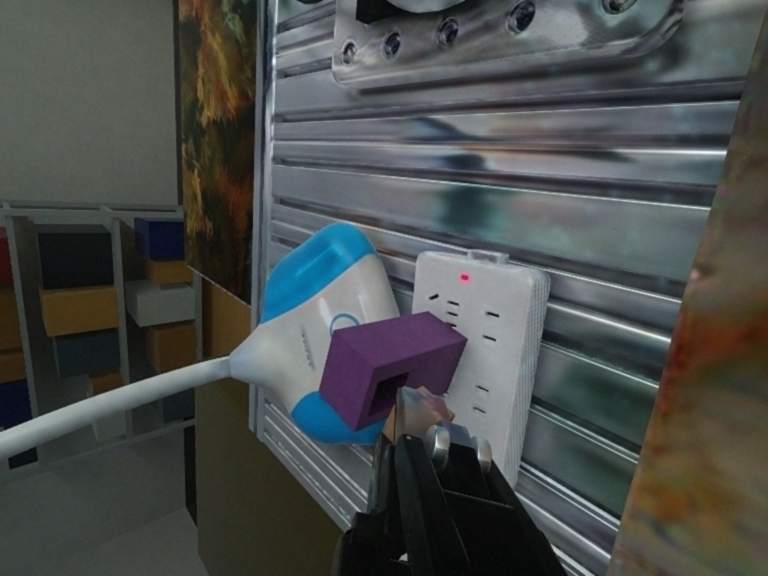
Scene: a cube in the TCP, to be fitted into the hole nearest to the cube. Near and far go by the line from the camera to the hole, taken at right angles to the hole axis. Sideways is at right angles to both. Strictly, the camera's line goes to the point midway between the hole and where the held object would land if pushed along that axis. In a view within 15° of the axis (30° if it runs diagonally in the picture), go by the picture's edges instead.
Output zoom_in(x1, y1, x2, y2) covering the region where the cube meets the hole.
zoom_in(320, 330, 440, 450)
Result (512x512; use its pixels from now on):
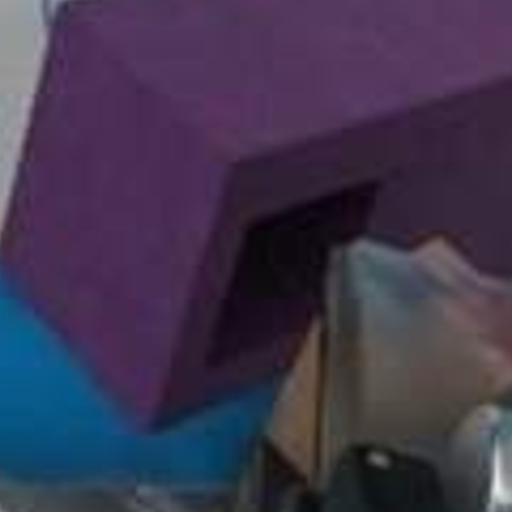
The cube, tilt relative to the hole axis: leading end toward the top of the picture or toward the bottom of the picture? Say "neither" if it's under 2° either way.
neither
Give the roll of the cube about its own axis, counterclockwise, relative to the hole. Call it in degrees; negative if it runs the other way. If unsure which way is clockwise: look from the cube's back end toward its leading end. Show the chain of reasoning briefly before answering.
Across its leading end, its midline runs from (321,397) to (384,265)
Matched to the hole, that would run from (321,397) to (384,265)
So it's rolled about 0°
Final answer: 0
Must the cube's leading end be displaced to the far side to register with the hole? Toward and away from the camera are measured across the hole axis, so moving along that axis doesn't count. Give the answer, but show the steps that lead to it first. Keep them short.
Leading end at (352,333), hole at (293,272)
Gap along the axis ≈ 12.4 mm
Pushed straight in, it lands at (276,259)
Its miss has a component of 21.5 px to the near side
Scale that way ≈ 4.39 px/mm
Offset = 21.5 / 4.39 = 4.9 mm
Final answer: yes
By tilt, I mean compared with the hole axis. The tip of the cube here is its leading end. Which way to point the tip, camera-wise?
Away from the camera.
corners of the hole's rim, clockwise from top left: (248,221), (383,175), (333,317), (200,372)
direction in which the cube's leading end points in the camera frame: [-0.68, -0.53, 0.51]
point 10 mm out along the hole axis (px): (353,330)
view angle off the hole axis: 62°
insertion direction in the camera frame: [-0.64, -0.46, 0.62]
